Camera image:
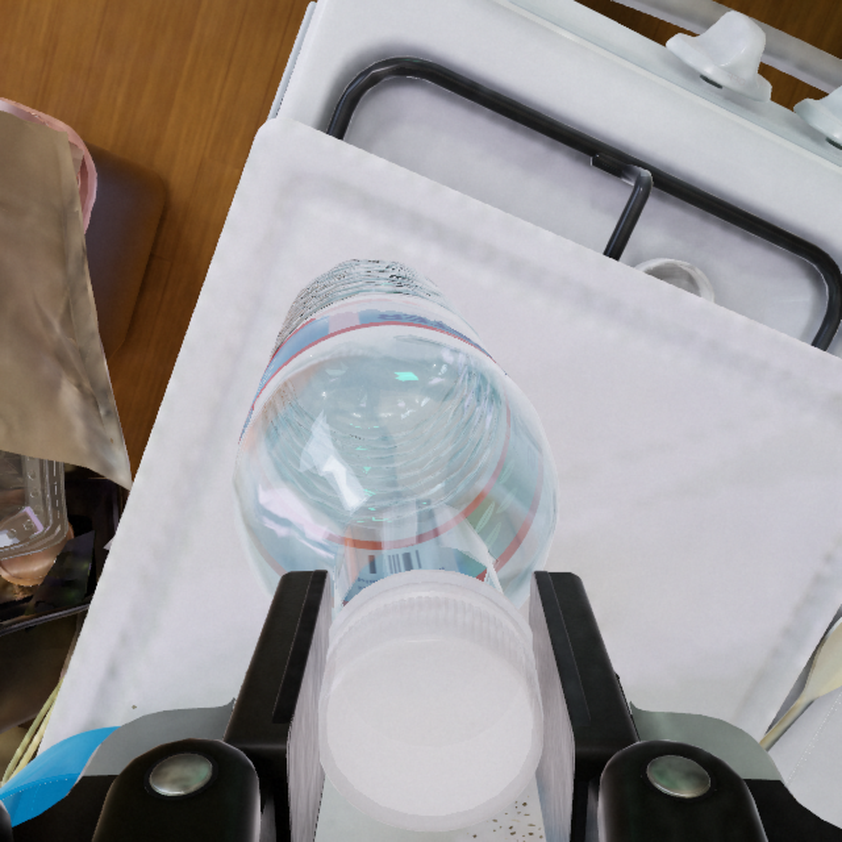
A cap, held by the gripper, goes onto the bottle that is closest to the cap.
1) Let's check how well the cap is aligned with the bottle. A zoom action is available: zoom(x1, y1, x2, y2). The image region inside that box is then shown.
zoom(270, 450, 610, 790)
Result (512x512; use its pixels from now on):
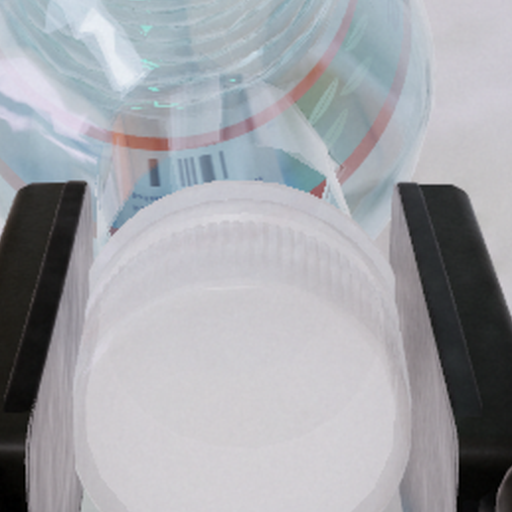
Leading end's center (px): (241, 329)
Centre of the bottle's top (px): (229, 263)
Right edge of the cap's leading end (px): (403, 305)
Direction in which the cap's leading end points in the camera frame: [0.02, -0.27, 0.96]
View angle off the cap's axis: 32°
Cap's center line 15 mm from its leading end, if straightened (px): (263, 439)
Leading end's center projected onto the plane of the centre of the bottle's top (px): (231, 277)

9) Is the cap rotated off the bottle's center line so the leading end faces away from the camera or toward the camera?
Away

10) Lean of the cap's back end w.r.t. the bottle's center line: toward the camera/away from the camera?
Toward

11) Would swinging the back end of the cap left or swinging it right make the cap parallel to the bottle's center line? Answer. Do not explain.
Right

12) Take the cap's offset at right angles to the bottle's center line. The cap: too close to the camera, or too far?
Too far
